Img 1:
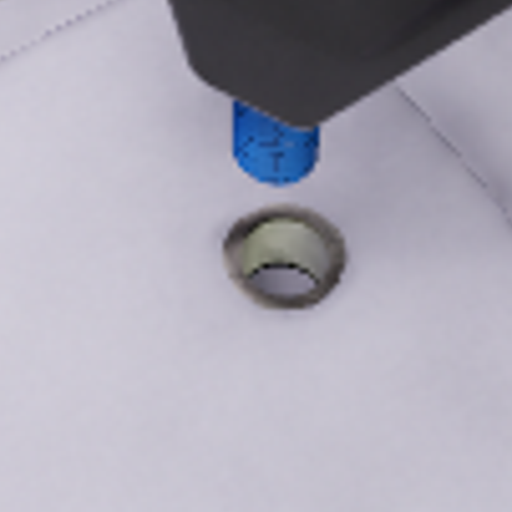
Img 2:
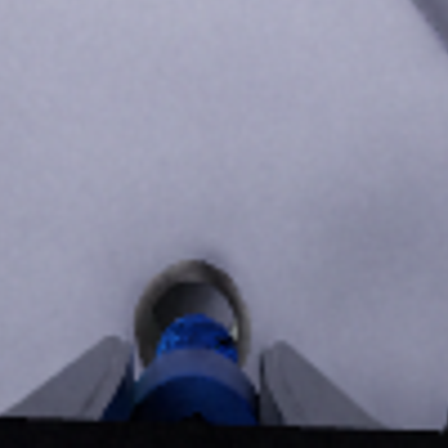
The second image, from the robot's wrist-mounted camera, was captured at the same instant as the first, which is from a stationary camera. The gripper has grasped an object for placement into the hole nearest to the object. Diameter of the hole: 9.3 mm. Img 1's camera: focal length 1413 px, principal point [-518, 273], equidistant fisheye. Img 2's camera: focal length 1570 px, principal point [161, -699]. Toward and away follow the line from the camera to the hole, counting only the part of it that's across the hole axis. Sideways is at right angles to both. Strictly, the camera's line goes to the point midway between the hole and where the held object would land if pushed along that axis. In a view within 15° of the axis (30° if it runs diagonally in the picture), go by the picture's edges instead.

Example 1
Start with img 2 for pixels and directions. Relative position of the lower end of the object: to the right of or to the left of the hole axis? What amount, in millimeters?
0.9 mm right
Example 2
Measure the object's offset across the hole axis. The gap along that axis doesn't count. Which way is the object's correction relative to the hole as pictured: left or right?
Left
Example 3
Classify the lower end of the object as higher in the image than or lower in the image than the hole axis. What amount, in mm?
1.6 mm higher
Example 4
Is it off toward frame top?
Yes
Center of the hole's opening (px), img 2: [192, 329]
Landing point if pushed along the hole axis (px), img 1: [270, 247]
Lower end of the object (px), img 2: [197, 360]
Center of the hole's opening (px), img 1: [284, 255]
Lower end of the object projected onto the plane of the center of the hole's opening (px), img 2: [200, 312]
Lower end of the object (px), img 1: [275, 151]
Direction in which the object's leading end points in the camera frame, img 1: [0.43, 0.52, 0.74]
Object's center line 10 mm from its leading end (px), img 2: [195, 393]
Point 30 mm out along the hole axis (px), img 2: [183, 430]
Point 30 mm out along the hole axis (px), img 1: [296, 63]
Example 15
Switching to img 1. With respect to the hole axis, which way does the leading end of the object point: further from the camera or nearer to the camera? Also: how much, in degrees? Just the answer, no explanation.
0°
